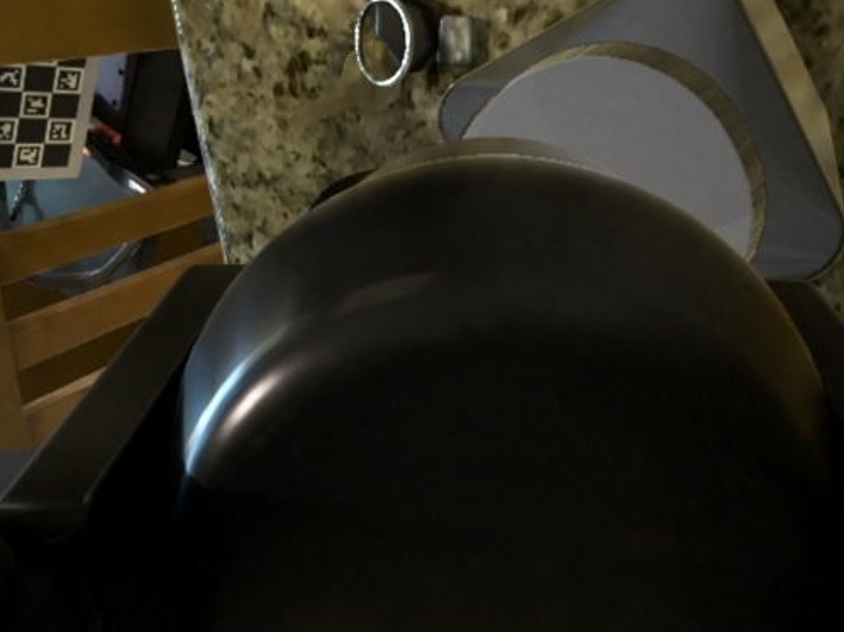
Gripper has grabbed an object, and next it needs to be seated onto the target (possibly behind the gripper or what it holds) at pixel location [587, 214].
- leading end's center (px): (492, 337)
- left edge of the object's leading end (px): (290, 331)
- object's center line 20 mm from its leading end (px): (492, 428)
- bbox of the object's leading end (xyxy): [291, 135, 700, 513]
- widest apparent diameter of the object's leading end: 410 px
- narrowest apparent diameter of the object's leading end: 375 px
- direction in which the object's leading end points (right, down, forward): [0.06, -0.28, 0.96]
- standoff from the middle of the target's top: 22.5 mm
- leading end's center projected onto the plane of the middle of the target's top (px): (547, 275)
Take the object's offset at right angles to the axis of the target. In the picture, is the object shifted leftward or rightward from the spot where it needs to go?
It's shifted leftward.
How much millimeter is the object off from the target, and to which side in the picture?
5.1 mm to the left
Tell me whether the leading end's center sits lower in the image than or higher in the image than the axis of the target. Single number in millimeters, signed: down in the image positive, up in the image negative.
9.4
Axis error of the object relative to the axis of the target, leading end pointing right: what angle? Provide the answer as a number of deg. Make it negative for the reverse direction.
-20
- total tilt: 20°
